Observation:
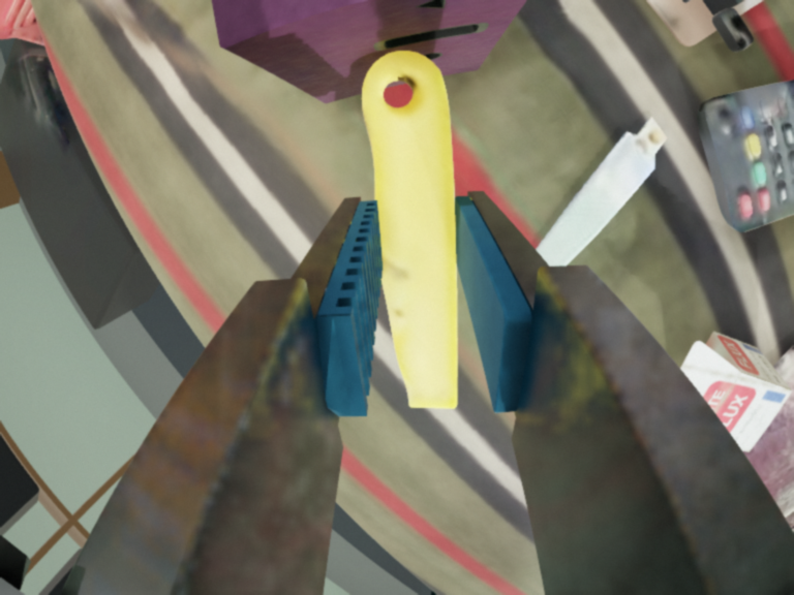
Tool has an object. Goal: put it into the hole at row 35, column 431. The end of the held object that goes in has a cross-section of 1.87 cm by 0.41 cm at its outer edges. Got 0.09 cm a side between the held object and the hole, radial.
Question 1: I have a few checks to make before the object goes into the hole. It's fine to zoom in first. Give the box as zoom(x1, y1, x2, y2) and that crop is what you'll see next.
zoom(230, 0, 670, 440)
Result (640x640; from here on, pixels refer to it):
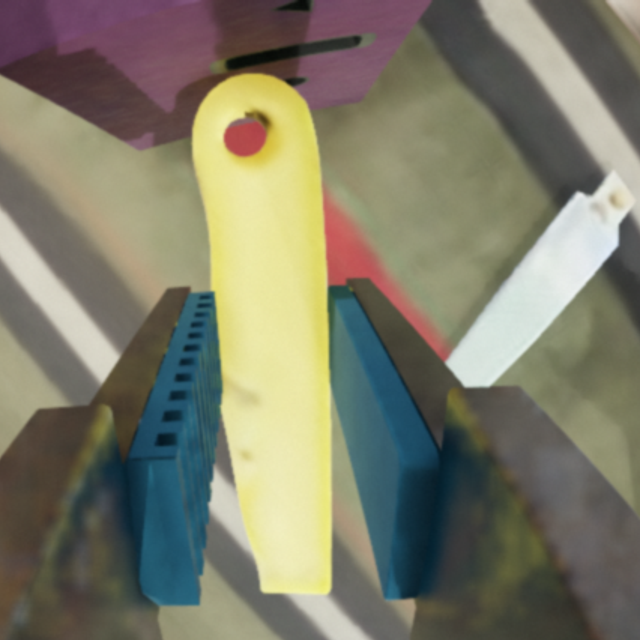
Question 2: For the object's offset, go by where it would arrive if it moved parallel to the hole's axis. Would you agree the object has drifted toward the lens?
No
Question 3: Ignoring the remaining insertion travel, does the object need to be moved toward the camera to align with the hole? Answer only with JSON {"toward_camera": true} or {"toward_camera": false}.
{"toward_camera": true}
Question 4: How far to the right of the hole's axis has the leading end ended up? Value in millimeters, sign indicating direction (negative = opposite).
-7.4
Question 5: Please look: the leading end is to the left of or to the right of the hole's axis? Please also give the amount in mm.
7.4 mm left
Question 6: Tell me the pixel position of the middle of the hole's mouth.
(293, 51)
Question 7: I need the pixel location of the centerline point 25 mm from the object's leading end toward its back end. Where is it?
(263, 232)
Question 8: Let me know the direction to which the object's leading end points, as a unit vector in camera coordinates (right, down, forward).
[-0.10, -0.94, -0.33]
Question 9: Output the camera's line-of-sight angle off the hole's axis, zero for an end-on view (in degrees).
73
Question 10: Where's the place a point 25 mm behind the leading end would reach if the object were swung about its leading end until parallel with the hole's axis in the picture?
(285, 229)
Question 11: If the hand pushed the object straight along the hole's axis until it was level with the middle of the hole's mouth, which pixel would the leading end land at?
(245, 66)
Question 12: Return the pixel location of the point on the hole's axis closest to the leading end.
(295, 60)
